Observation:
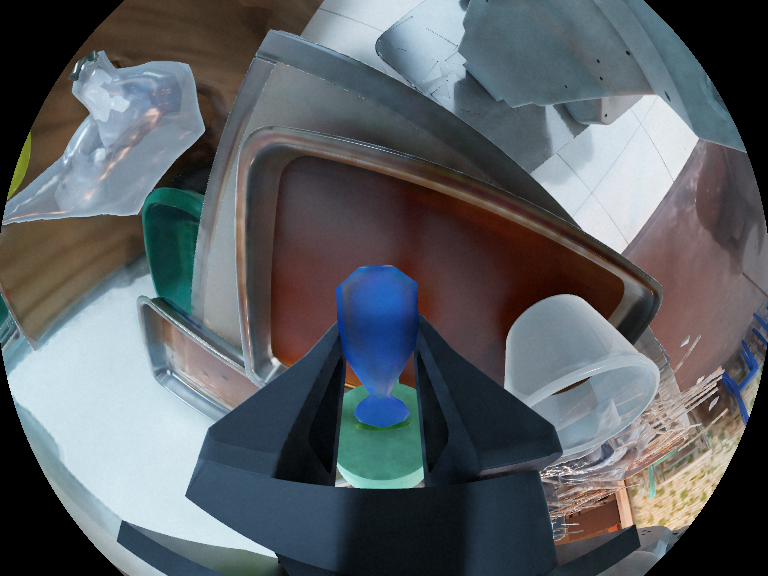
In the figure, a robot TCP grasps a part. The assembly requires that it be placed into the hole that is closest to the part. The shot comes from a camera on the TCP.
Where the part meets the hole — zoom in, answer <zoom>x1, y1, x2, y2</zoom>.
<zoom>280, 280, 500, 500</zoom>
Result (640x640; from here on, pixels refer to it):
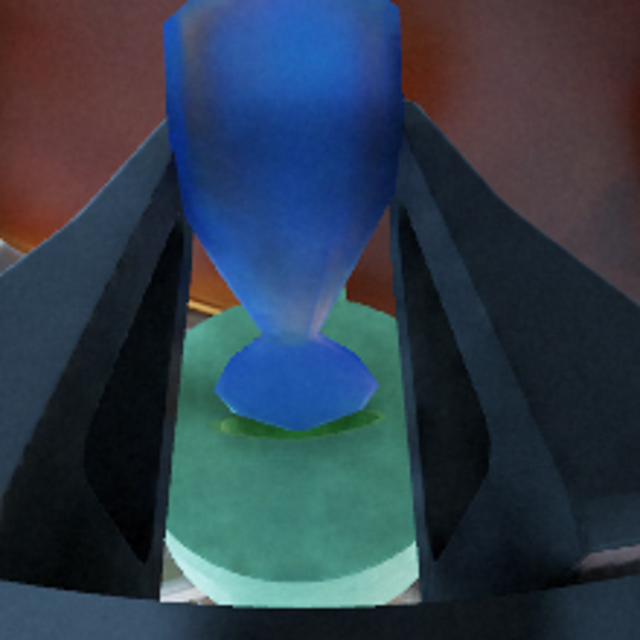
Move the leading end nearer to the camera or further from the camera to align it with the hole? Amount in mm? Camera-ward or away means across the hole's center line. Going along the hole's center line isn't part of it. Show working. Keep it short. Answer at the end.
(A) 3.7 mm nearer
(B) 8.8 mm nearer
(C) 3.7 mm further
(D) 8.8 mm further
Leading end at (298, 424), hole at (297, 423)
Gap along the axis ≈ 6.7 mm
Pushed straight in, it lands at (299, 437)
Its miss has a component of 13.6 px nearer to the camera
Scale that way ≈ 3.63 px/mm
Offset = 13.6 / 3.63 = 3.7 mm
Answer: C
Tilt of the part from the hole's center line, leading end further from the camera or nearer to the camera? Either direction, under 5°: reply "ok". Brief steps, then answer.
If it were straight, the part would be seen about 29° from end-on
It's seen about 22° from end-on
Its tail end leans 29 - 22 = 7° nearer to the camera, so its leading end points further from the camera
Answer: Further
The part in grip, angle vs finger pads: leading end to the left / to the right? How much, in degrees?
Right, 1°
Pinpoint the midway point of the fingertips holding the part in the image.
(291, 138)
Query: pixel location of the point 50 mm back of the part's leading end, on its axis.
(293, 317)
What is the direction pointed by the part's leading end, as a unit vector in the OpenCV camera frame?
[0.01, 0.79, 0.62]
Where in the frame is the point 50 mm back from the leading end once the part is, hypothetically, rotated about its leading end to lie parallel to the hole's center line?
(288, 291)
